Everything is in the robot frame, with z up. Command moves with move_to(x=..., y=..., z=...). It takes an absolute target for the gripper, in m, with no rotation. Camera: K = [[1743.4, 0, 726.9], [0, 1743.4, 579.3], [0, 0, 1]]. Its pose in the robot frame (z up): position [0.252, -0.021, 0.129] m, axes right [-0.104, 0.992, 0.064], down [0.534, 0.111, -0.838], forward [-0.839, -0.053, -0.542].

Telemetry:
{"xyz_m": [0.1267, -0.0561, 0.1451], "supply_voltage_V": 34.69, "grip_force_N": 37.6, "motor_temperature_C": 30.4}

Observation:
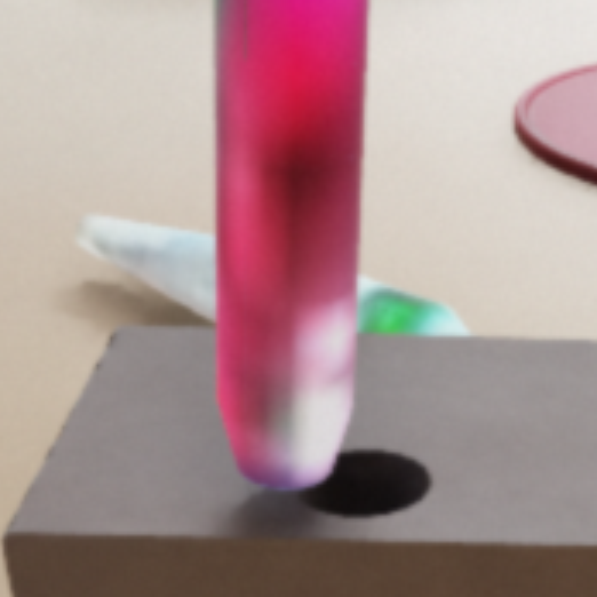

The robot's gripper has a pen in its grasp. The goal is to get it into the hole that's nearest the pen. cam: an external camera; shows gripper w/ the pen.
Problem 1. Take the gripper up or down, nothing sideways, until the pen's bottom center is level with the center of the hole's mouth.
move_to(x=0.1267, y=-0.0561, z=0.1424)
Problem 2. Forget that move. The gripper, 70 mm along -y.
move_to(x=0.1267, y=-0.1261, z=0.1451)
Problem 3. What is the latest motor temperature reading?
30.4 C
